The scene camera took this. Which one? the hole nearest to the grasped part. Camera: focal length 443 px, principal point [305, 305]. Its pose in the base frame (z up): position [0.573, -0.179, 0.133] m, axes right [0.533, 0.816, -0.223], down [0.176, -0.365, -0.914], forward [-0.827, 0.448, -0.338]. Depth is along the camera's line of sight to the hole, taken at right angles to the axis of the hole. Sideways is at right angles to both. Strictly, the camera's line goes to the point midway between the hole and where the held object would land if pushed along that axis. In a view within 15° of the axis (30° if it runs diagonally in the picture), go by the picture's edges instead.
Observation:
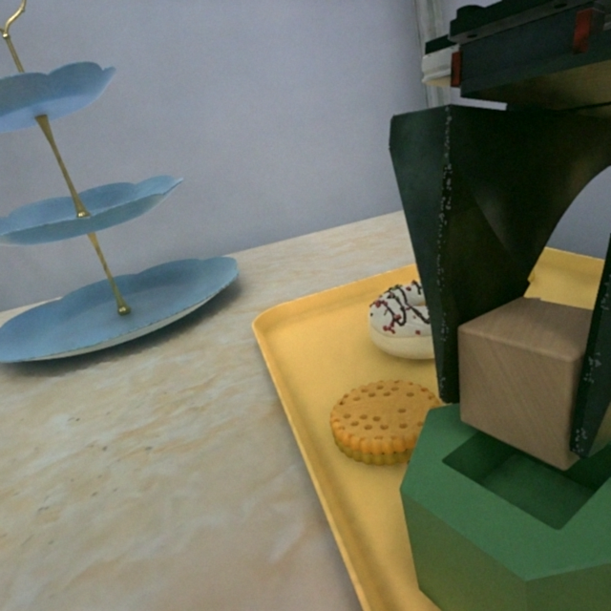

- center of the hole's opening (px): [530, 457]
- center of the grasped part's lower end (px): [539, 421]
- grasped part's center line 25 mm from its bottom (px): [541, 338]
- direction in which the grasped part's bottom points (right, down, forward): [0.14, 0.94, 0.32]
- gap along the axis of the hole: 2.7 mm
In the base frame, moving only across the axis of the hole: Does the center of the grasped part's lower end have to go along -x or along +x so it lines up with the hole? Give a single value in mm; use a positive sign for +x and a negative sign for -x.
+4.4
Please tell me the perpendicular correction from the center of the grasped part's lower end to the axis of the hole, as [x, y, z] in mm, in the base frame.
[4.4, -11.2, 0.0]
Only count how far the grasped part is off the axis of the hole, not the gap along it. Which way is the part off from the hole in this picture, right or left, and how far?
Right, 2.5 mm
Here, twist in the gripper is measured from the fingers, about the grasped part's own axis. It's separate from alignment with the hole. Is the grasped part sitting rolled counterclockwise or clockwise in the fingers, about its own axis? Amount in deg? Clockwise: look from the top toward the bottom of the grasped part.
clockwise, 1°
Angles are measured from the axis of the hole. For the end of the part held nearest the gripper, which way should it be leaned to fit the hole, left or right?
left
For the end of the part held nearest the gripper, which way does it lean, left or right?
right
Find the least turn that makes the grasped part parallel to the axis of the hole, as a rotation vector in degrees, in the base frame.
[5, -1, 0]
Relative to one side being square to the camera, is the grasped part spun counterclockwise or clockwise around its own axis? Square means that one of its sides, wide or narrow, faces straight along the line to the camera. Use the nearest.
clockwise
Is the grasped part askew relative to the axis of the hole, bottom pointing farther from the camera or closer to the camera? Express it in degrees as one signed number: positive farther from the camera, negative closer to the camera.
-3
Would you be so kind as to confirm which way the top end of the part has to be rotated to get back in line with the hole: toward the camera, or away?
Toward
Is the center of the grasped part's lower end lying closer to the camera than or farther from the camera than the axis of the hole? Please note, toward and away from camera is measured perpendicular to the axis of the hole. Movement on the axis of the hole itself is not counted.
farther
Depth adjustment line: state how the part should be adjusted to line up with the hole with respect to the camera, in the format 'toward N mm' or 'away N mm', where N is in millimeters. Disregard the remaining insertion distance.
toward 11.8 mm
